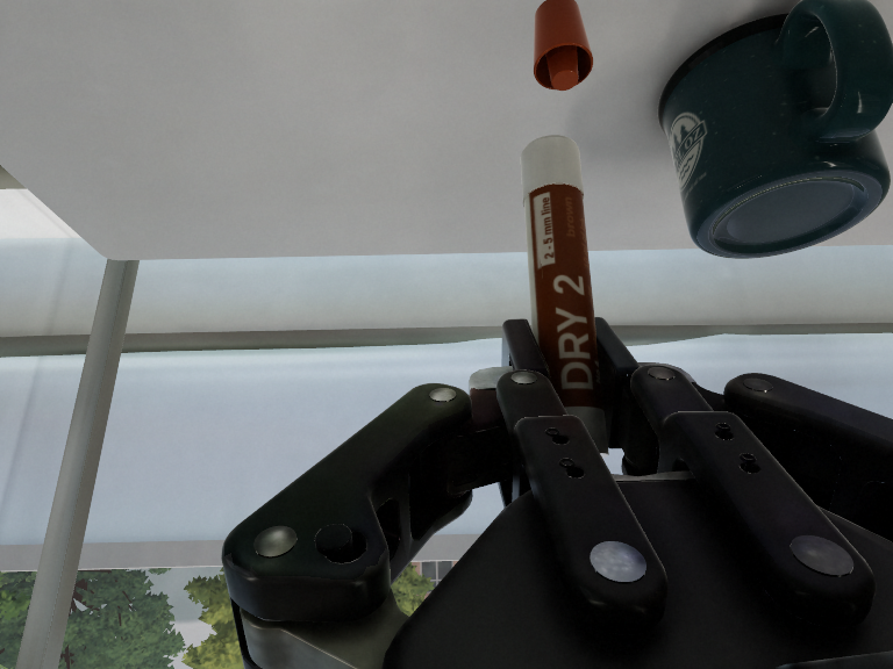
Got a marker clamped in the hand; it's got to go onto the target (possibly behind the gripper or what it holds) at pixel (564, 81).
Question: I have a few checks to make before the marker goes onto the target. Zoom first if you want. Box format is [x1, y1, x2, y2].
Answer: [400, 40, 630, 270]
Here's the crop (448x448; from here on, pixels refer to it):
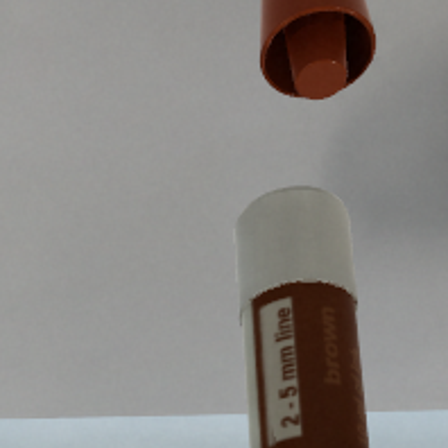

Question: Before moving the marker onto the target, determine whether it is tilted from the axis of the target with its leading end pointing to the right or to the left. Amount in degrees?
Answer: 1° right

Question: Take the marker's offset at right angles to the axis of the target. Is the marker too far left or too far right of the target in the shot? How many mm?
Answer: Left, 7.2 mm

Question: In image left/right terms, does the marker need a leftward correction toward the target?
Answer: No
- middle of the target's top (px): [320, 81]
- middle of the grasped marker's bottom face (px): [290, 220]
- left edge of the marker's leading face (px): [233, 230]
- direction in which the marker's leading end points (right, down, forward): [-0.01, -0.94, 0.34]
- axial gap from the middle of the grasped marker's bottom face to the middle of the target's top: 25.9 mm
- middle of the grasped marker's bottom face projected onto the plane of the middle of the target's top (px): [276, 91]
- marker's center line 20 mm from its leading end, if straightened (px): [302, 330]
